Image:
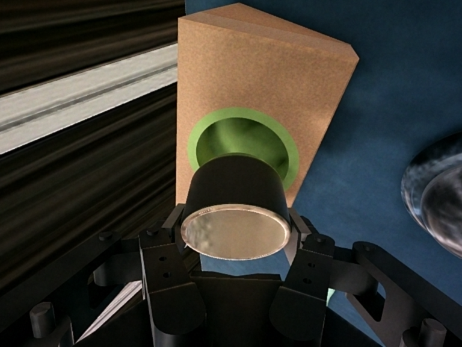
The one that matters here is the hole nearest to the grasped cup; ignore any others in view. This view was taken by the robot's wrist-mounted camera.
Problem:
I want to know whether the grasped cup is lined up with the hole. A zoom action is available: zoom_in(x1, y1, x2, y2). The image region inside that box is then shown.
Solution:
zoom_in(140, 70, 360, 290)
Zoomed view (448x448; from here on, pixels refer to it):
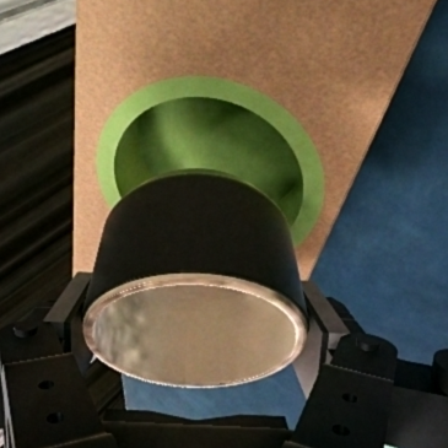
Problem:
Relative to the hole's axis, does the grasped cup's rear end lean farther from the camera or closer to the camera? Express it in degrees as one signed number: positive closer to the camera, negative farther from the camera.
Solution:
-7
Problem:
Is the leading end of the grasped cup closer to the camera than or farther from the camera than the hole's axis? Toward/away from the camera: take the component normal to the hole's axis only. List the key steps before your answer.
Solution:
Leading end at (196, 222), hole at (205, 186)
Gap along the axis ≈ 7.5 mm
Pushed straight in, it lands at (201, 208)
Its miss has a component of 21.5 px farther from the camera
Scale that way ≈ 2.45 px/mm
Offset = 21.5 / 2.45 = 8.8 mm
Answer: Farther
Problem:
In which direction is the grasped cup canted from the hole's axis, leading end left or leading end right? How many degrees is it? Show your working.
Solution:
Leading end at (196, 222)
30 mm back along its center line: (195, 304)
If it were straight, that would be at (172, 290)
The difference has a component of 26.2 px right
At about 3.65 px/mm, that's 26.2 / 3.65 = 7.2 mm
Its rear end leans asin(7.2 / 30) = 14° that way, so its leading end points left
Answer: 14 degrees left
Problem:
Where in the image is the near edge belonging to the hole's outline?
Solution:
(234, 103)
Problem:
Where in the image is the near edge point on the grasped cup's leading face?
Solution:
(219, 167)
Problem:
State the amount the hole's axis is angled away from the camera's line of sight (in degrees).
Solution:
37
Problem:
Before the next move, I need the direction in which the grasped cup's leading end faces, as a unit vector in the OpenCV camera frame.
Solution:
[0.03, -0.74, 0.67]
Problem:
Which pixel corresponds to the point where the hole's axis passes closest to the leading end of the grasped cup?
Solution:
(199, 200)
